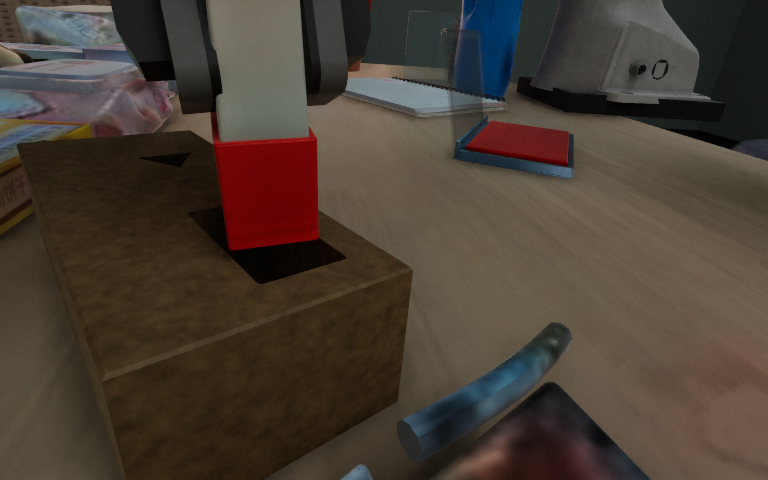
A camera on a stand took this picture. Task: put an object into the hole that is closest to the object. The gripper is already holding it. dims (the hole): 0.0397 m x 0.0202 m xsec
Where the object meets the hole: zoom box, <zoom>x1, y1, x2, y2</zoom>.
<zoom>60, 0, 510, 450</zoom>
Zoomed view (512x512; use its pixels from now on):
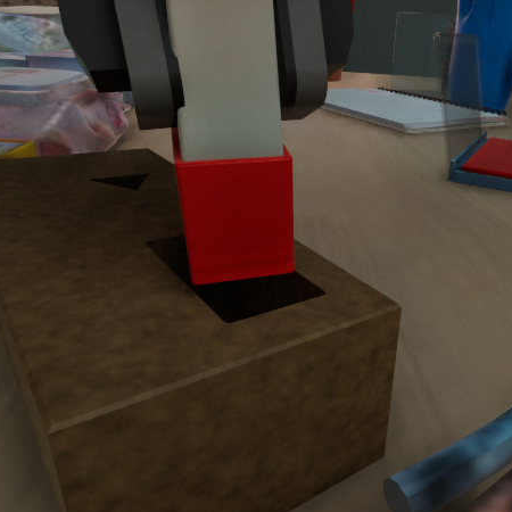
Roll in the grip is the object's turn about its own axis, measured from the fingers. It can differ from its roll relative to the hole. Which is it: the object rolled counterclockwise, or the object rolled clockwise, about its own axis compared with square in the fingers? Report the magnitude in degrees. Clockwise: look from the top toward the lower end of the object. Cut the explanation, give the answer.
clockwise, 4 deg
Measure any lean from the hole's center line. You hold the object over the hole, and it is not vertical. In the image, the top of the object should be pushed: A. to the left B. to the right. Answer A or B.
B
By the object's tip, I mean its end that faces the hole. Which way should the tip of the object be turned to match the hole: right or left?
Left
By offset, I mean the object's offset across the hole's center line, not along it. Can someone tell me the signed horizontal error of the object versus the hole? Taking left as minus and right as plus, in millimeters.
+1 mm
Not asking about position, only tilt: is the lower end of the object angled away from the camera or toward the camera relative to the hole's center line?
away
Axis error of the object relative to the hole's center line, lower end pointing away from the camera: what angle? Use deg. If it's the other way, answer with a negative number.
5
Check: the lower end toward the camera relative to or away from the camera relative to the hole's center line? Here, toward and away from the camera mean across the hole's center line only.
away
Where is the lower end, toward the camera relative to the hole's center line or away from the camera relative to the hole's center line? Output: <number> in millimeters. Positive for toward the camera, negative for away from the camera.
-6
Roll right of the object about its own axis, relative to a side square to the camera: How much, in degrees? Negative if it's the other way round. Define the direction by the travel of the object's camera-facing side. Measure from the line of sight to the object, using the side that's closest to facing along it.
4
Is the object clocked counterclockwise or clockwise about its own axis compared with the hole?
clockwise
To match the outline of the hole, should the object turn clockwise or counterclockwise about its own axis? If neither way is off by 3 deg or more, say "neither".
counterclockwise
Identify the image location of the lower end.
(232, 232)
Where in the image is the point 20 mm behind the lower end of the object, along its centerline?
(224, 137)
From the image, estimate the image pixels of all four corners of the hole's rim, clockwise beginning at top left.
(143, 242), (231, 226), (328, 293), (226, 324)
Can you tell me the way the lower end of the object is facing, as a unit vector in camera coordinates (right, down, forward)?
[-0.06, 0.85, 0.52]
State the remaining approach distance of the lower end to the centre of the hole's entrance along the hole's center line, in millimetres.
5 mm
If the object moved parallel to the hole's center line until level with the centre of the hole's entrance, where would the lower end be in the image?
(233, 253)
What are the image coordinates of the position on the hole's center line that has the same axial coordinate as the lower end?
(228, 244)
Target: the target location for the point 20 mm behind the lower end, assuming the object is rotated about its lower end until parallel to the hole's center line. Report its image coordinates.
(228, 134)
